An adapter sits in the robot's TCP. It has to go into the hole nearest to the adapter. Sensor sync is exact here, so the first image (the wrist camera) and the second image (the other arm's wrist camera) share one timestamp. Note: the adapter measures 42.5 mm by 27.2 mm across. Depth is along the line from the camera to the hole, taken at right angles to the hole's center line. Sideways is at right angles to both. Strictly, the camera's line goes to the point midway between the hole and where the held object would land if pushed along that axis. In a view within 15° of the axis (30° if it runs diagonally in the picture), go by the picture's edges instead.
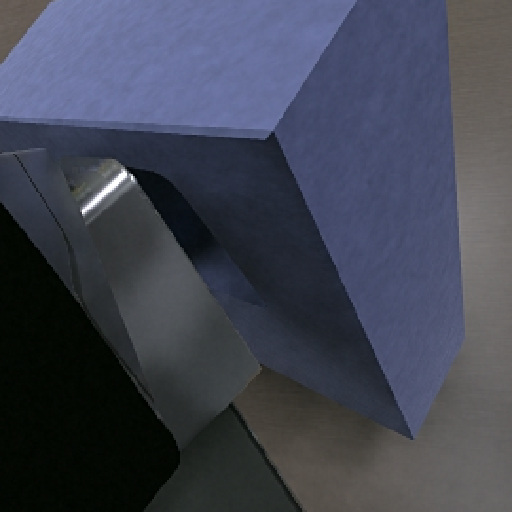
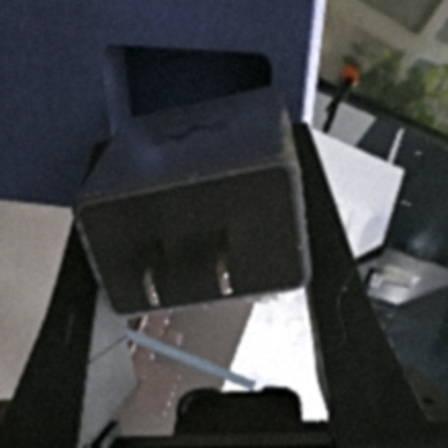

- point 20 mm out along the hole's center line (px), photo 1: (116, 325)
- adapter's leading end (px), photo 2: (207, 157)
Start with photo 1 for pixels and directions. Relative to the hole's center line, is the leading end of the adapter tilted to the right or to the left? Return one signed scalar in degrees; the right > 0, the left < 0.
13.9
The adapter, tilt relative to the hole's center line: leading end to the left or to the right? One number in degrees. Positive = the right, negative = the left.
13.9
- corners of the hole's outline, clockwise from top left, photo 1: (60, 155), (165, 173), (272, 312), (177, 274)
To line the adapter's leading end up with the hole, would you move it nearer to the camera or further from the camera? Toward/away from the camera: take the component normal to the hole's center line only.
further
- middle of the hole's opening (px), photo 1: (173, 238)
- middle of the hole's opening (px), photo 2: (185, 108)
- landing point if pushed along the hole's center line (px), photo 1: (188, 226)
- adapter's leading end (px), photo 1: (164, 262)
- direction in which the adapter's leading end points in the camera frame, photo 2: [0.07, -0.62, 0.78]
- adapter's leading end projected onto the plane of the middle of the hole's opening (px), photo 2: (214, 144)
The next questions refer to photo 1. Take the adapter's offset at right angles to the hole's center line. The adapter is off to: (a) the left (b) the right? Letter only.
b
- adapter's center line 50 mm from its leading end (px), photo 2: (194, 243)
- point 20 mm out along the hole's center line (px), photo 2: (164, 144)
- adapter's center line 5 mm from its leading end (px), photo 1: (142, 282)
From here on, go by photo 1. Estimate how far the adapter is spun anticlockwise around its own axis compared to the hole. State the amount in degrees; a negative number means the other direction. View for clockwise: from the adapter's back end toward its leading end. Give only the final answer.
12.6
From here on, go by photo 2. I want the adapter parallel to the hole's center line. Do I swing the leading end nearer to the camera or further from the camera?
nearer
